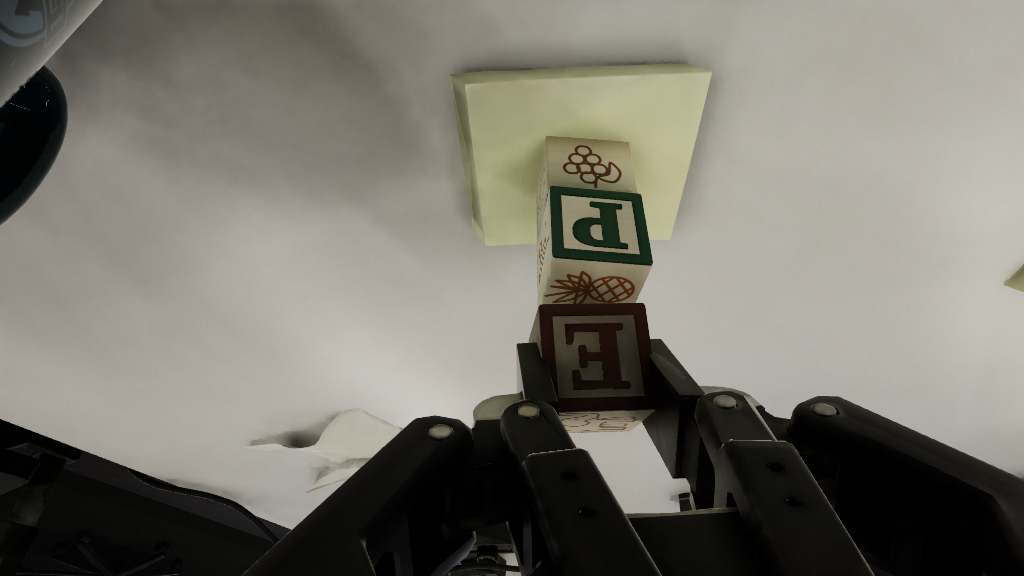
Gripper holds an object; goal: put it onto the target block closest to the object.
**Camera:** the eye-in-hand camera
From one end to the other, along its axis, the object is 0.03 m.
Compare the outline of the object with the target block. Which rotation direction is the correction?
Clockwise
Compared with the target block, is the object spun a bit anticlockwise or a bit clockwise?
anticlockwise
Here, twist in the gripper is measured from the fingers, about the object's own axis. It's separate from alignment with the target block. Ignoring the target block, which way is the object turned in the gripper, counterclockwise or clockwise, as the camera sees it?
It's turned clockwise in the gripper.
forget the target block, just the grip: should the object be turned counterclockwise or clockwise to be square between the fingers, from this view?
counterclockwise
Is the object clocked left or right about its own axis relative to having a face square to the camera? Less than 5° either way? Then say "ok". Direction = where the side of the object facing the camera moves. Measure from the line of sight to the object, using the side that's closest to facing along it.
right
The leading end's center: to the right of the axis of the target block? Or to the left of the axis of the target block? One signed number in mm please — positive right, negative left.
-3.7
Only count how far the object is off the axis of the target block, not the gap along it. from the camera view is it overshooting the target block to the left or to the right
to the left
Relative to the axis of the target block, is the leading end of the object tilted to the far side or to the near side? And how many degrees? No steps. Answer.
near side, 14°
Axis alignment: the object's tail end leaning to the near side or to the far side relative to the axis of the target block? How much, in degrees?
far side, 14°
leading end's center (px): (582, 322)
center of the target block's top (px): (592, 291)
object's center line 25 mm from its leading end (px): (590, 406)
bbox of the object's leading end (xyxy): [528, 302, 645, 339]
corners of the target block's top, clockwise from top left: (552, 255), (654, 264), (627, 322), (537, 316)
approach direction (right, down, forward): [0.01, -0.79, 0.62]
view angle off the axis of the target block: 53°
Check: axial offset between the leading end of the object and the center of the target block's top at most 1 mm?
no
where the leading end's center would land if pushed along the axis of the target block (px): (580, 292)
